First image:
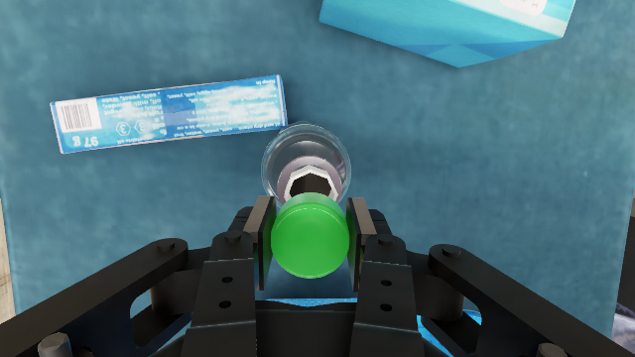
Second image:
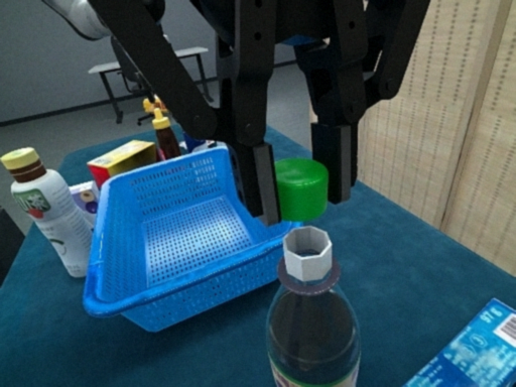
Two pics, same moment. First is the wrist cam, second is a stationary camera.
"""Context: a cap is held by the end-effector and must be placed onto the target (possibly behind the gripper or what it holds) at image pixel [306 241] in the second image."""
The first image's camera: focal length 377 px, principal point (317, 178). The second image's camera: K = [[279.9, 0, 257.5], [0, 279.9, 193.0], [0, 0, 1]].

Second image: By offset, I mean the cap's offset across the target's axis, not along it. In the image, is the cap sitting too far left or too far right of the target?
Left

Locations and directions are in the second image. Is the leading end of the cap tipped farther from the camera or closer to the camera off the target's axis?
Closer

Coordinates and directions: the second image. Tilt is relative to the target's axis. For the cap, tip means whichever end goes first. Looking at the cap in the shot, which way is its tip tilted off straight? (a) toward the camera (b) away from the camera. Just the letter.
a

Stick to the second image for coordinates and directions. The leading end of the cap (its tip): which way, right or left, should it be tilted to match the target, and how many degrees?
Right, 3°

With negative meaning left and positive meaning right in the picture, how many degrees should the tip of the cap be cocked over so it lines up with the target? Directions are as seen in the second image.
3°

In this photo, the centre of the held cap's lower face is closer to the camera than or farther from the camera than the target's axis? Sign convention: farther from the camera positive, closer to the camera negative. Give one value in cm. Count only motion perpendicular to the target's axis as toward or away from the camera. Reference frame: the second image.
0.91

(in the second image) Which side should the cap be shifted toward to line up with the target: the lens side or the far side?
the lens side

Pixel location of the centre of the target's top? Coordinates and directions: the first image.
(311, 195)

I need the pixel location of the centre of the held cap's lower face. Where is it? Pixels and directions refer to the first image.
(311, 227)

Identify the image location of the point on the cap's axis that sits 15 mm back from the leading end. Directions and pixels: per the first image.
(310, 238)

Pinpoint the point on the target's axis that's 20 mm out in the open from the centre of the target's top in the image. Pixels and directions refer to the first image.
(313, 205)

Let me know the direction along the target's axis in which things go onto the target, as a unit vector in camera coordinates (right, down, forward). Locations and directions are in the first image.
[-0.06, -0.16, 0.98]

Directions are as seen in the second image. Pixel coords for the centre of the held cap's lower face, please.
(295, 203)

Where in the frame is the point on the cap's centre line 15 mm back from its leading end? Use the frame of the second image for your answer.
(295, 177)

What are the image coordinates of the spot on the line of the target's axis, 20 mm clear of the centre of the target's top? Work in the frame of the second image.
(304, 210)

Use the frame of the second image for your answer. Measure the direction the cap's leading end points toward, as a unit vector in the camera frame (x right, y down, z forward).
[0.08, 0.86, 0.51]

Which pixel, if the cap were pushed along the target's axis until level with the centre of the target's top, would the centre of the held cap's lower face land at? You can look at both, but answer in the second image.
(297, 229)

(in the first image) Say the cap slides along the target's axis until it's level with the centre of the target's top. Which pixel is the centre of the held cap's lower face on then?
(309, 216)

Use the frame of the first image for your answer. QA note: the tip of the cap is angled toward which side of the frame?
Right

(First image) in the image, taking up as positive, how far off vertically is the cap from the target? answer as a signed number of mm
-10.0 mm
